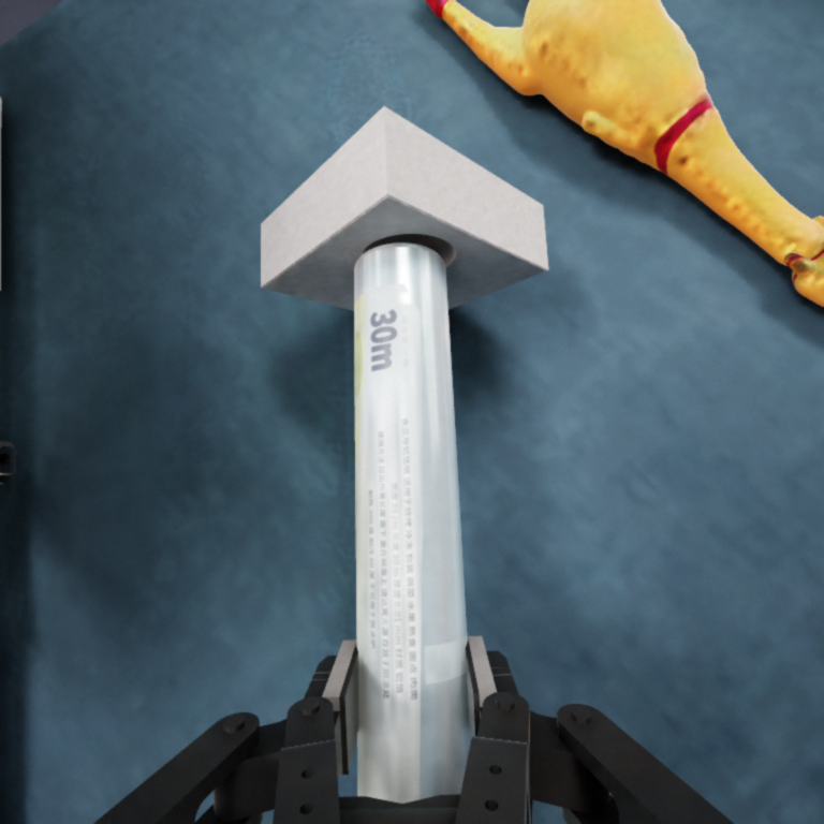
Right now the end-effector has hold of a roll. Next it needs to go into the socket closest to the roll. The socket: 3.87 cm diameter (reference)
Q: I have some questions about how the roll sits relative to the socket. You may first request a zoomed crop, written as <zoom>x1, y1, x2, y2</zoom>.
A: <zoom>180, 50, 620, 490</zoom>
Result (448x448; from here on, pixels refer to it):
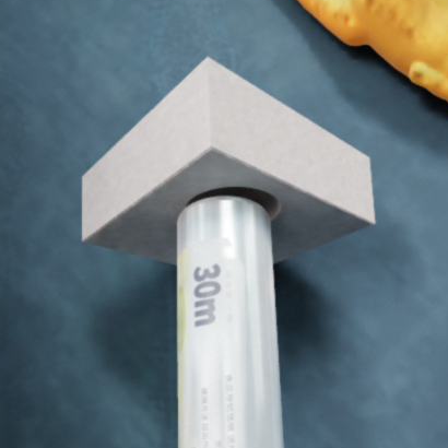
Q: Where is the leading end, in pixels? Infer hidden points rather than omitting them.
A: (223, 219)
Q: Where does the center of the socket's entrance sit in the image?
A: (232, 211)
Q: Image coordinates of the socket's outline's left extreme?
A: (184, 213)
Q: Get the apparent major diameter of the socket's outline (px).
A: 96 px
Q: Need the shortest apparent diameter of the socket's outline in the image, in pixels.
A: 44 px
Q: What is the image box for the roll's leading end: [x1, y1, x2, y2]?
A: [178, 193, 269, 241]
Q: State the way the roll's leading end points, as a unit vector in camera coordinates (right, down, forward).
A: [-0.04, -0.97, 0.23]
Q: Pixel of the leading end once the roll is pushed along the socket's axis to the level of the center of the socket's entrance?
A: (223, 215)
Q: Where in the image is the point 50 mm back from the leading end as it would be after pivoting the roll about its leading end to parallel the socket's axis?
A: (228, 339)
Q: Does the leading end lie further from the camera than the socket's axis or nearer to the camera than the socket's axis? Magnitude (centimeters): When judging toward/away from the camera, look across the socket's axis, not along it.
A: further, 0.34 cm
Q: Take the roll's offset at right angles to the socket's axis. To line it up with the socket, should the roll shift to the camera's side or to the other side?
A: the camera's side
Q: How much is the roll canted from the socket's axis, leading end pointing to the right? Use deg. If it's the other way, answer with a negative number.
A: 0
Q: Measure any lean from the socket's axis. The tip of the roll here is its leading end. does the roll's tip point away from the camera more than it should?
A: yes
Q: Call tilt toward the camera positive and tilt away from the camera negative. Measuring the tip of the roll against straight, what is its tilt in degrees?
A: -5°
